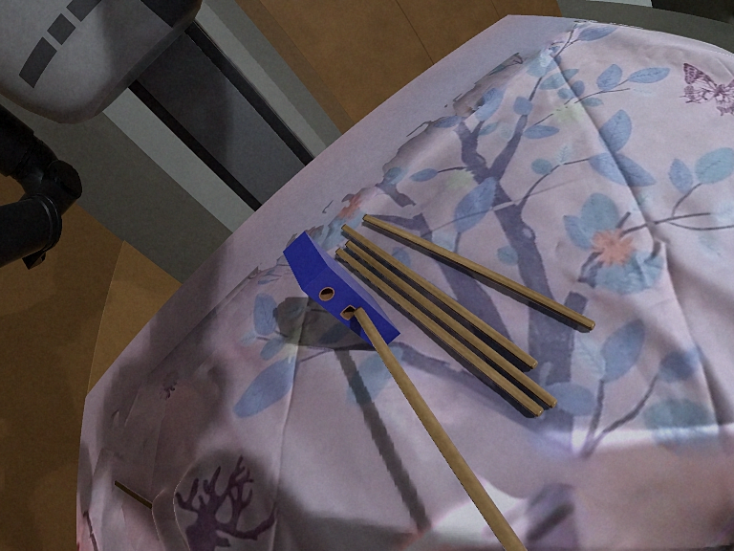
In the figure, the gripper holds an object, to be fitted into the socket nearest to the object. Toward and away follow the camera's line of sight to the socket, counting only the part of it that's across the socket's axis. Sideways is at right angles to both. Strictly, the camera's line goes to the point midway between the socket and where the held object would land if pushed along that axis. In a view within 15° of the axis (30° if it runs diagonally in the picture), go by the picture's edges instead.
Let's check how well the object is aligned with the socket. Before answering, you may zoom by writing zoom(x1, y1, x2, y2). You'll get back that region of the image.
zoom(310, 260, 410, 360)
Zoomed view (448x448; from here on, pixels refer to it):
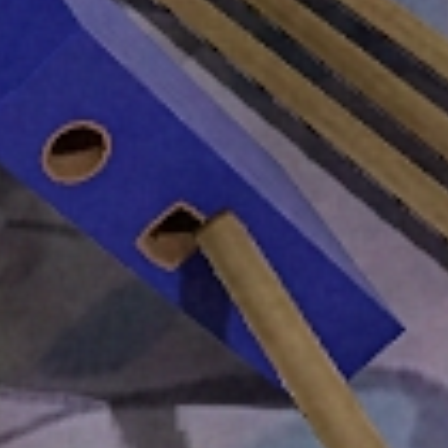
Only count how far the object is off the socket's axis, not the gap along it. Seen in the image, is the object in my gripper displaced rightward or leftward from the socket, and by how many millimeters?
Rightward, 5 mm
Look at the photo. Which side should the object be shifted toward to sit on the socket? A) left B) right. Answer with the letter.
A
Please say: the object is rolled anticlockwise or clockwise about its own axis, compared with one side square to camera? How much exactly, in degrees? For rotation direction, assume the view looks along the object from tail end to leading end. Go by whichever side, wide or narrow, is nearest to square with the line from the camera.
Unclear from this view: somewhere between 5 degrees clockwise and 25 degrees anticlockwise. I'd look again from closer, or from another side.
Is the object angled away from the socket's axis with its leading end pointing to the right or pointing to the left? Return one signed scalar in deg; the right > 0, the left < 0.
1
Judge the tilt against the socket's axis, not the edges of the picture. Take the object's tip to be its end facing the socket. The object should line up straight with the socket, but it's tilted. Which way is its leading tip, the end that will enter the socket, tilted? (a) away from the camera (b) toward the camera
a
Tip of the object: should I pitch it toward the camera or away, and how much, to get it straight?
Toward, 4°
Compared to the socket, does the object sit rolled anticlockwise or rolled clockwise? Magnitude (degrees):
Hard to tell from this view: probably between 15 degrees clockwise and 15 degrees anticlockwise. I'd look again from closer, or from another side.
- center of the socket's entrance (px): (175, 236)
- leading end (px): (217, 228)
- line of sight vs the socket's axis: 44 degrees
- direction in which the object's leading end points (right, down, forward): [-0.36, -0.47, 0.81]
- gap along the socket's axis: 3 mm
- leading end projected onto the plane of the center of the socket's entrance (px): (209, 216)
